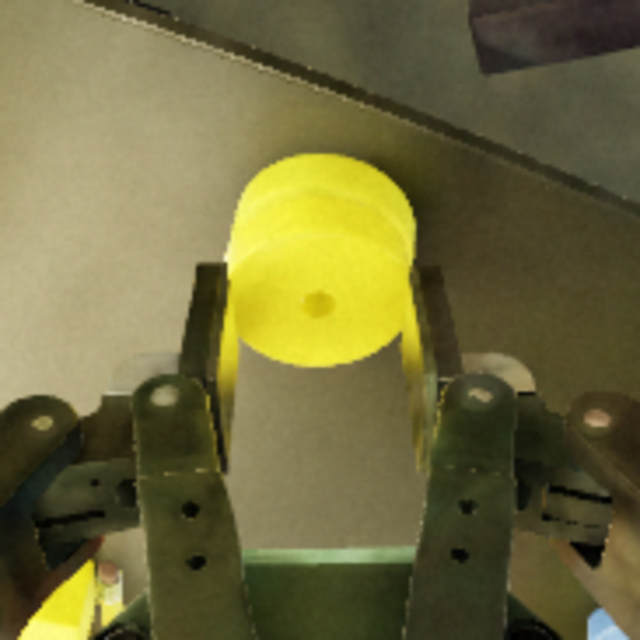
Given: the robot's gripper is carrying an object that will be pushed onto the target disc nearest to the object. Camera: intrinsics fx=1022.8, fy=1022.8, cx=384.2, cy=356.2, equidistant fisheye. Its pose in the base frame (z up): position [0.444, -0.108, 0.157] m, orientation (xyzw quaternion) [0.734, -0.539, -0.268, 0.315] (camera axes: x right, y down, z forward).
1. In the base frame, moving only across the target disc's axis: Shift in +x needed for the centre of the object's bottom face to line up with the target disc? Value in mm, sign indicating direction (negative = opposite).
0.0

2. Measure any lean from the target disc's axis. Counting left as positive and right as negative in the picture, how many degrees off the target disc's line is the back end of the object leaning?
-7°

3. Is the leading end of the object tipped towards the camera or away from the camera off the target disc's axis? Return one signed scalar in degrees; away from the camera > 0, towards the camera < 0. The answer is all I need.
2

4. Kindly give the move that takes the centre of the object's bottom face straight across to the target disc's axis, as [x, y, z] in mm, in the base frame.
[0.0, -0.5, 0.0]

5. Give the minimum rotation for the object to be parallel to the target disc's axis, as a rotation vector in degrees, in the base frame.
[-6, -3, 0]

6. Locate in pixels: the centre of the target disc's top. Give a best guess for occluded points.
(320, 257)

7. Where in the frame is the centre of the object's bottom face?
(317, 265)

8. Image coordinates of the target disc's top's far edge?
(311, 319)

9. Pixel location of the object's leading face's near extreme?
(327, 193)

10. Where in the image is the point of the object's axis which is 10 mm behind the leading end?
(318, 301)

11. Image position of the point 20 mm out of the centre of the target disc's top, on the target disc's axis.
(310, 332)

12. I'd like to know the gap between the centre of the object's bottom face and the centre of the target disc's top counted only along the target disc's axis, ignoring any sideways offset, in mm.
2.4

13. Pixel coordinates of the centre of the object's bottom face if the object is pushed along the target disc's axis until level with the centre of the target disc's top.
(318, 257)

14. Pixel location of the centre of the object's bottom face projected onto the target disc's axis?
(319, 266)

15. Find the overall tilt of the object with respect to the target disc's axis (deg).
7
